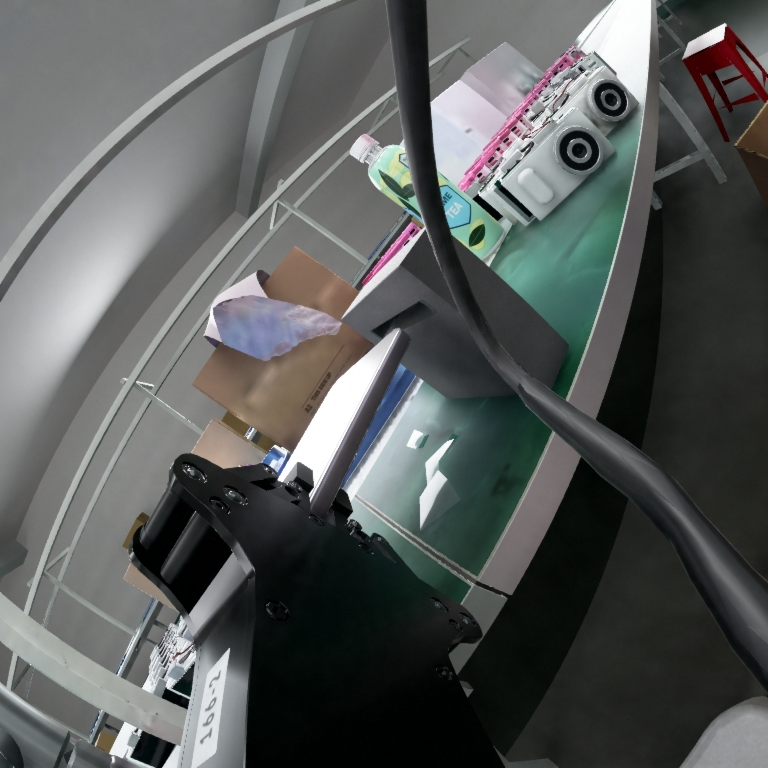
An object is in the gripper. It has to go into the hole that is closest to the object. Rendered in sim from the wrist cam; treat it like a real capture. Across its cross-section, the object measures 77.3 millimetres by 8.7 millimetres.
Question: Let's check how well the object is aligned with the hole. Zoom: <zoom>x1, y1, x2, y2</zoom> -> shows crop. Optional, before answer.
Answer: <zoom>260, 200, 570, 510</zoom>
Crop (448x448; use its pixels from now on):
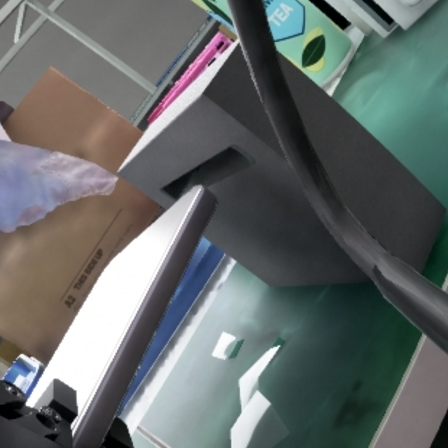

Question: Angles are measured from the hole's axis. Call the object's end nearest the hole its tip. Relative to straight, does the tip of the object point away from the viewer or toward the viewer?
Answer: away

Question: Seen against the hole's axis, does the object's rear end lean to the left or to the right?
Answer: Right

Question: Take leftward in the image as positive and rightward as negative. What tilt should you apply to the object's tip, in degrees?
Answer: -3°

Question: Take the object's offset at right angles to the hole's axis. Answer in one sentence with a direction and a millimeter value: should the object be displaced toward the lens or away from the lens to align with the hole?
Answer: It should be displaced 2.9 mm away from the lens.

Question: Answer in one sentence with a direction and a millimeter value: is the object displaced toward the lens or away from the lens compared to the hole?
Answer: It is displaced 2.9 mm toward the lens.

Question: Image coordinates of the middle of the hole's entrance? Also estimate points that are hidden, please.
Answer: (200, 177)

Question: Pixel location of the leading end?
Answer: (159, 231)

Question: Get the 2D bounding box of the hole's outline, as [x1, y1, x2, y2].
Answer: [161, 145, 253, 201]

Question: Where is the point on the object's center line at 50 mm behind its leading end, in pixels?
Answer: (104, 331)

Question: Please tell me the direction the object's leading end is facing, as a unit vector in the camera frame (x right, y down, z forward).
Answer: [0.35, -0.71, 0.61]

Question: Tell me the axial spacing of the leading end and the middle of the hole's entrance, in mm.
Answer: 29.3 mm

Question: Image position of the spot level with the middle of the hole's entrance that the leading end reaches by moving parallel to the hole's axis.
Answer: (197, 172)
